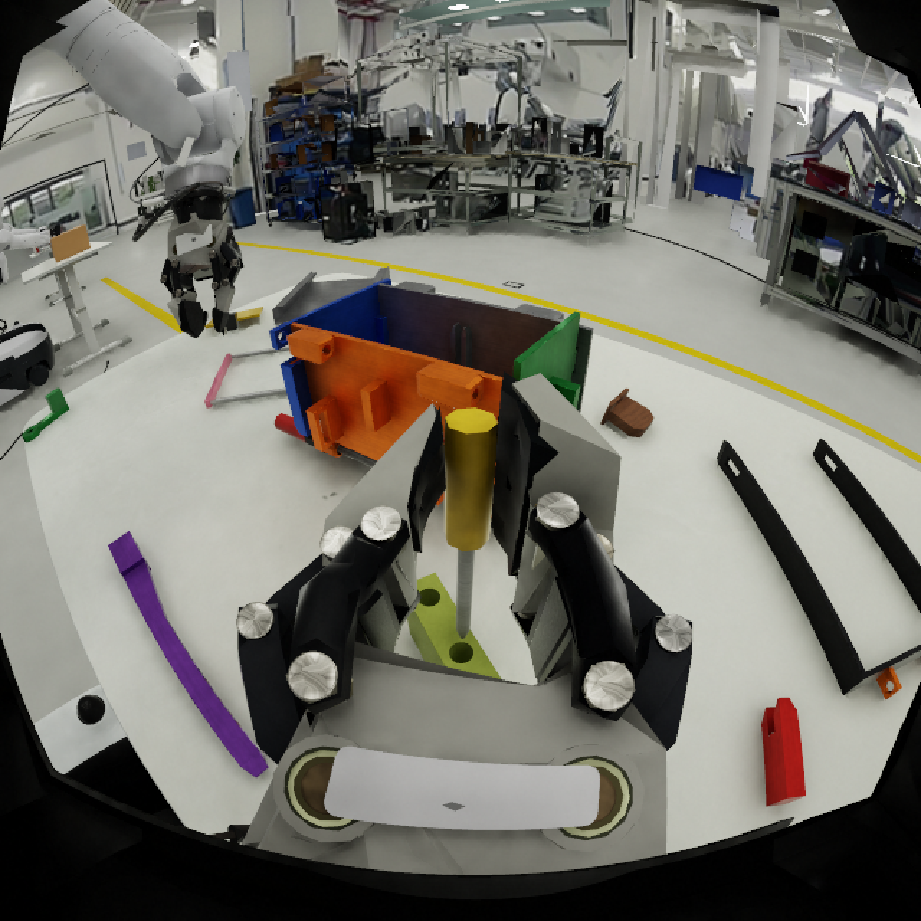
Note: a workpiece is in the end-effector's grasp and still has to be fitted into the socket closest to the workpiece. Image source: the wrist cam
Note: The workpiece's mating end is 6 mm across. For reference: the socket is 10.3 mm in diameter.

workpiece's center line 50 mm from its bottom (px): (465, 557)
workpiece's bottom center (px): (462, 637)
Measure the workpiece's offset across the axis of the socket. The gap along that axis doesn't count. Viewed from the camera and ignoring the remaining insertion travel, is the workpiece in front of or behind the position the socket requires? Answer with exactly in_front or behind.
behind
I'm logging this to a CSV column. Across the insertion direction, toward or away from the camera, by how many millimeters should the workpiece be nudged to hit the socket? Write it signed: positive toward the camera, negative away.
6.7
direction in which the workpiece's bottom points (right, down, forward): [-0.02, 0.83, 0.56]
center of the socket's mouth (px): (461, 652)
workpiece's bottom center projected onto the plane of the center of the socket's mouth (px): (462, 638)
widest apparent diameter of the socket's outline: 25 px
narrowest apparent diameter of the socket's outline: 21 px
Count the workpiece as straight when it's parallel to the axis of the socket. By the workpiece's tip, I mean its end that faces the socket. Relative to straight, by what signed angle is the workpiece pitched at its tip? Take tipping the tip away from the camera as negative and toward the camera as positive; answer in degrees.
+5.1°
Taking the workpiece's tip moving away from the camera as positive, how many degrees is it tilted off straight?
-5.1°
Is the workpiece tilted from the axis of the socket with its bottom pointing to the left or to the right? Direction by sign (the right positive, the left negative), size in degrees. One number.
-1.4
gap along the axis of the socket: 1.6 mm
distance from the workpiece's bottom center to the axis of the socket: 6.7 mm
